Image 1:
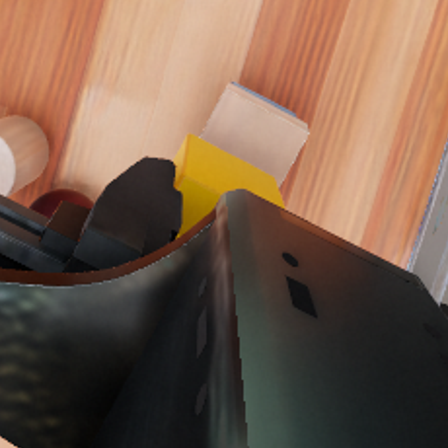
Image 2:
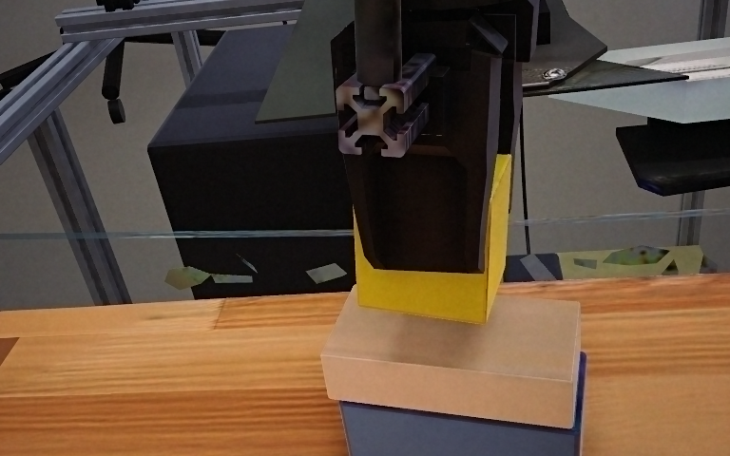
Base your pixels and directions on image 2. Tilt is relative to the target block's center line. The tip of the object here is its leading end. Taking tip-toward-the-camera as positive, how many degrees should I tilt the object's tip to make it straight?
-8 degrees

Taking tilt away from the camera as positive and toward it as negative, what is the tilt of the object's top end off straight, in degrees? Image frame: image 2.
+8°

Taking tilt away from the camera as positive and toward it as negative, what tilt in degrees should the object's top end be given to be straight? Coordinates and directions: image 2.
-8°

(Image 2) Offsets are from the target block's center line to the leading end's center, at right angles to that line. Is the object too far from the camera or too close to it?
Too close to the camera, by 3.3 mm.

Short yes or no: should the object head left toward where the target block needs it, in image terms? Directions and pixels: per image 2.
No

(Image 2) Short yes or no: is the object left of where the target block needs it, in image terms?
Yes

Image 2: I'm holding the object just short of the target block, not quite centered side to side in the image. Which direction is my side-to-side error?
Leftward.

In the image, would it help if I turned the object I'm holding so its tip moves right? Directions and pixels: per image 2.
Yes
